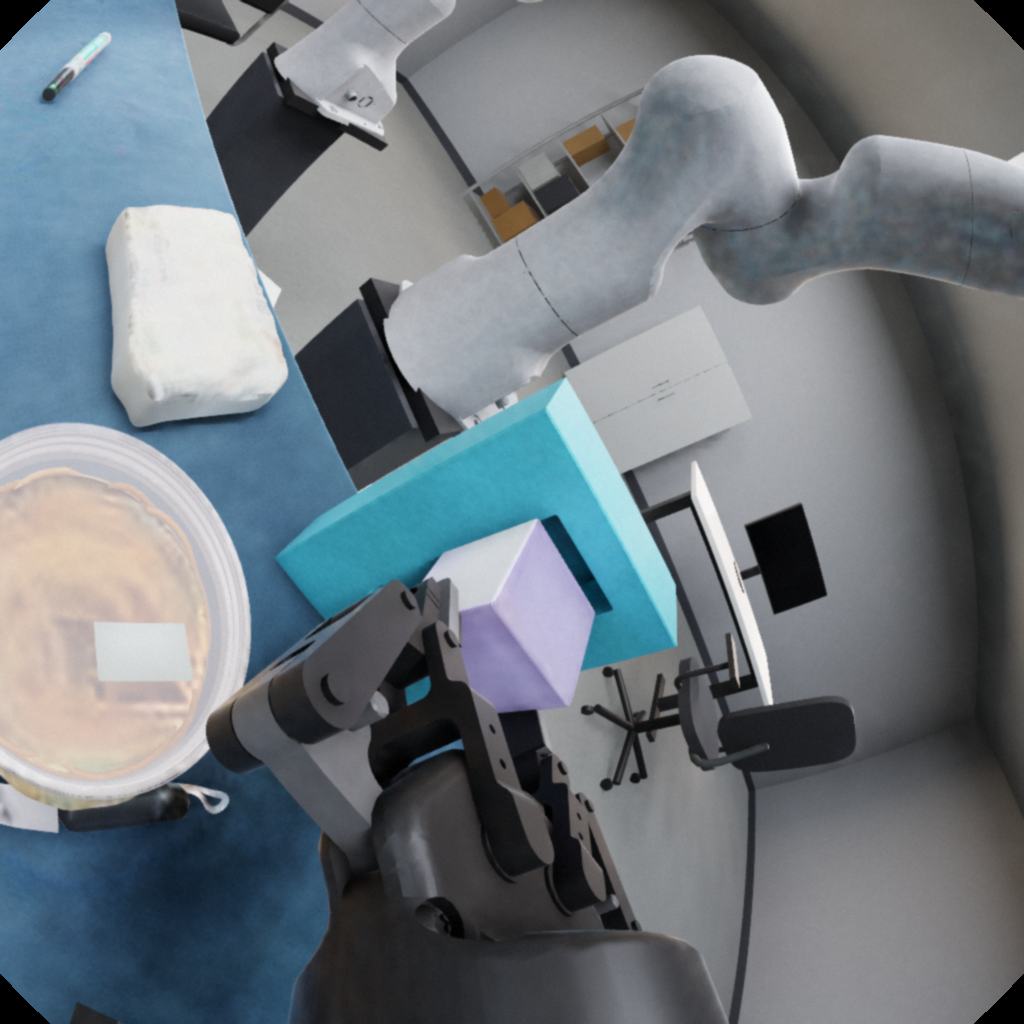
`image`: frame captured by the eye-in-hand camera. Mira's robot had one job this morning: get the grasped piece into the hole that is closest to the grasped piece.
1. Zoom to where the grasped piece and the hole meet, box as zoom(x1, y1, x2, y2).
zoom(340, 410, 700, 770)
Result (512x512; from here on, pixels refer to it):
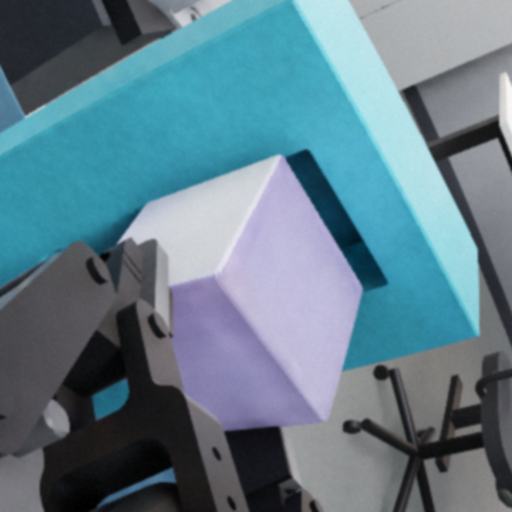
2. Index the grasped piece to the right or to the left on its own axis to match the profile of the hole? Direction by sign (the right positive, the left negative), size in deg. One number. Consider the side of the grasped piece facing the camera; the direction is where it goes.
-0.2
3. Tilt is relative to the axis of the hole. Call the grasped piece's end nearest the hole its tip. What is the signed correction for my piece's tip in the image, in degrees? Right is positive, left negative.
-2.8°
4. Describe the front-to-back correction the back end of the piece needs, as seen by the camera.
Leaning toward the camera
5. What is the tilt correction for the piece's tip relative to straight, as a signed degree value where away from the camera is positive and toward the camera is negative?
+2.7°
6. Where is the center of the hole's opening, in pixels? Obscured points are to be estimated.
[276, 245]
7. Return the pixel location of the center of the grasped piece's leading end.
[253, 244]
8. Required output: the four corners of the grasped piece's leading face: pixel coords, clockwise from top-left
[146, 201], [282, 151], [365, 286], [231, 317]
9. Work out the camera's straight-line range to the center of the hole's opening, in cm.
20.4 cm
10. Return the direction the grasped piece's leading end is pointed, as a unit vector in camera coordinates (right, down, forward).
[0.31, -0.51, 0.80]
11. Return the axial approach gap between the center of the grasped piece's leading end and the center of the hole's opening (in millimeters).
2
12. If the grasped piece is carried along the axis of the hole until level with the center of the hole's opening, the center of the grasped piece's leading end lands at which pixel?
[255, 239]
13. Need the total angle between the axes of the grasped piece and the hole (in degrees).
3.9
